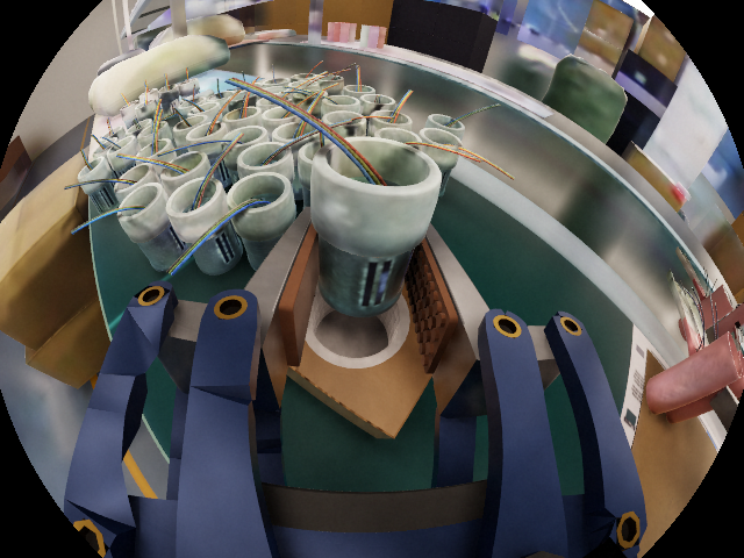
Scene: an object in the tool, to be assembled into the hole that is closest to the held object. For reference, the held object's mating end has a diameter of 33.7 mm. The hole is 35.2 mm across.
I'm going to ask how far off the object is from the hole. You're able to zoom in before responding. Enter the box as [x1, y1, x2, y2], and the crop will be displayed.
[130, 0, 550, 420]
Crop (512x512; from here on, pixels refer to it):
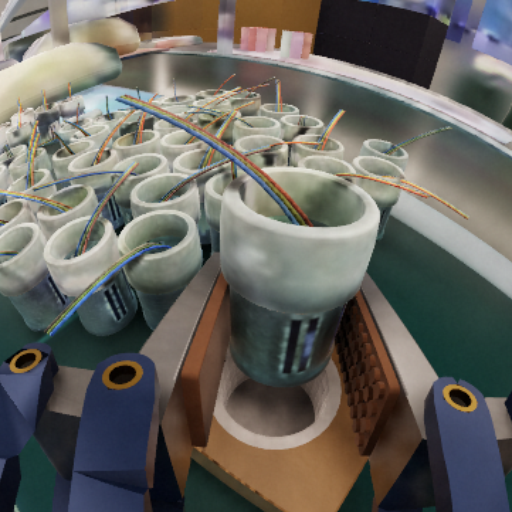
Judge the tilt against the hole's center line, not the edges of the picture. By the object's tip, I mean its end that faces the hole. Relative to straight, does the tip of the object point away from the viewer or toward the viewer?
toward
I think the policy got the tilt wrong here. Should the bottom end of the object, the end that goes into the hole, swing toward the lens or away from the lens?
away
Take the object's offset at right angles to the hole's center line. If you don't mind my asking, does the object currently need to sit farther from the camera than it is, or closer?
closer
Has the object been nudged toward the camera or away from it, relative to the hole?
Away from it
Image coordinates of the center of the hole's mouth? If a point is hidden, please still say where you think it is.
(274, 383)
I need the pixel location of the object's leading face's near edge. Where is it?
(274, 387)
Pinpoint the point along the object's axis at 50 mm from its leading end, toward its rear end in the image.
(302, 203)
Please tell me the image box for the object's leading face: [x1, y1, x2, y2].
[228, 306, 331, 388]
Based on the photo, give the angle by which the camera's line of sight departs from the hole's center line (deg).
26°
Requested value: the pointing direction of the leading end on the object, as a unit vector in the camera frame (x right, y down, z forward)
[-0.13, 0.63, 0.77]
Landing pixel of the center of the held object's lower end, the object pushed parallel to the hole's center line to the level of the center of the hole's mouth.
(279, 349)
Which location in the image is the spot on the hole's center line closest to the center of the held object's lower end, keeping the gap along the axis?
(275, 378)
